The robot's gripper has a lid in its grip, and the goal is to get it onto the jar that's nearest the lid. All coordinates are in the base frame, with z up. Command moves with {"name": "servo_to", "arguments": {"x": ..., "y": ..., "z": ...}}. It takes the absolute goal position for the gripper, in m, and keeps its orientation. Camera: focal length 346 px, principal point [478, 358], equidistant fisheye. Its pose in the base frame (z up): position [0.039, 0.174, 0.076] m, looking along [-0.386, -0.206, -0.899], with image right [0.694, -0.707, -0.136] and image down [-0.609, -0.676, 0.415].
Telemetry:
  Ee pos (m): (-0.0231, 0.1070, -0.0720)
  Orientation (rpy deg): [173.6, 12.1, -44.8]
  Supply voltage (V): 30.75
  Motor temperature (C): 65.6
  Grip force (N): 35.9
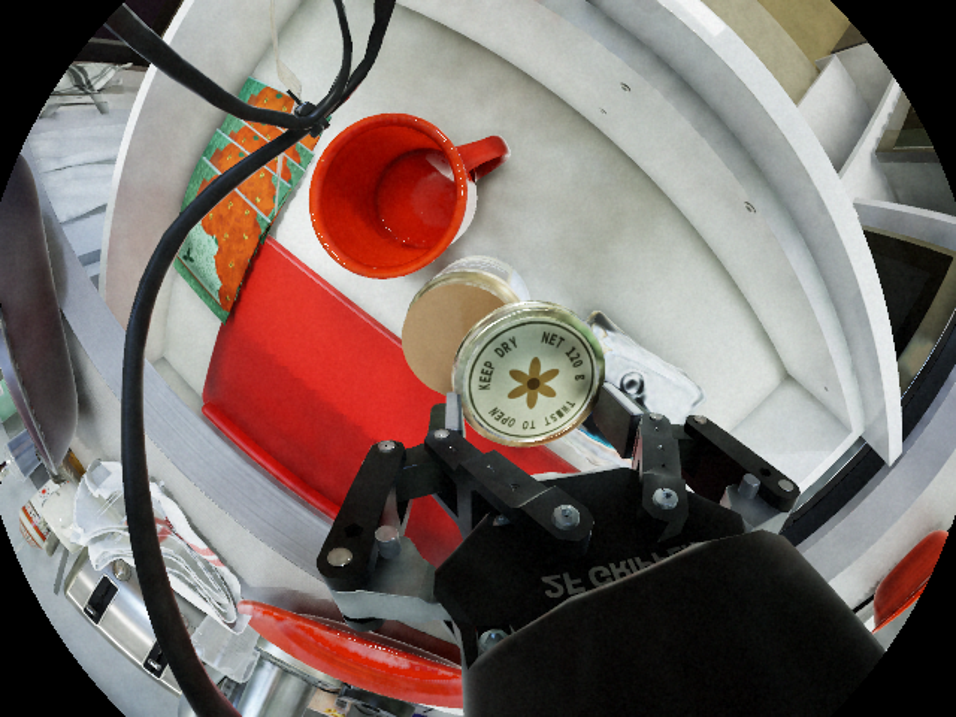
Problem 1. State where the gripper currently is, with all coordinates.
(-0.0231, 0.1070, -0.0720)
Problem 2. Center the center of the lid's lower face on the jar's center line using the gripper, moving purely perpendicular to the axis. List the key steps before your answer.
Now at (-0.0231, 0.1070, -0.0720)
Move by (-0.0225, 0.0298, 0.0000)
x: -0.0231 - 0.0225 = -0.0456
y: 0.1070 + 0.0298 = 0.1368
z: -0.0720 + 0.0000 = -0.0720
Answer: {"name": "servo_to", "arguments": {"x": -0.0456, "y": 0.1368, "z": -0.0720}}
